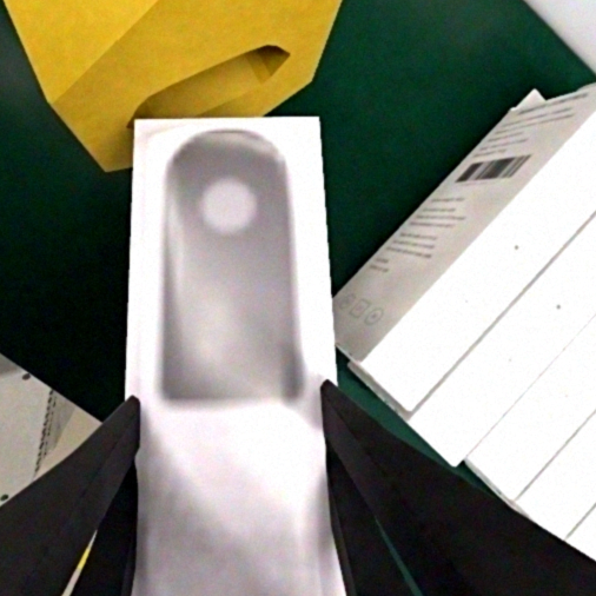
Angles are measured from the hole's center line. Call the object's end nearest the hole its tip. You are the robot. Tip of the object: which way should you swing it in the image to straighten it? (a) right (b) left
b
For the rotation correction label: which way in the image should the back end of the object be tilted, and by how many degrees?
Right, 24.1°
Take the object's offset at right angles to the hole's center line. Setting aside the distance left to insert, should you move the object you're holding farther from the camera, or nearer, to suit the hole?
Farther
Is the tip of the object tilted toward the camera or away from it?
away
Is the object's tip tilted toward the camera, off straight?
No.
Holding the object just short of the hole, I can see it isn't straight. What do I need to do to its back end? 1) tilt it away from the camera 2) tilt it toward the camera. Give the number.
1
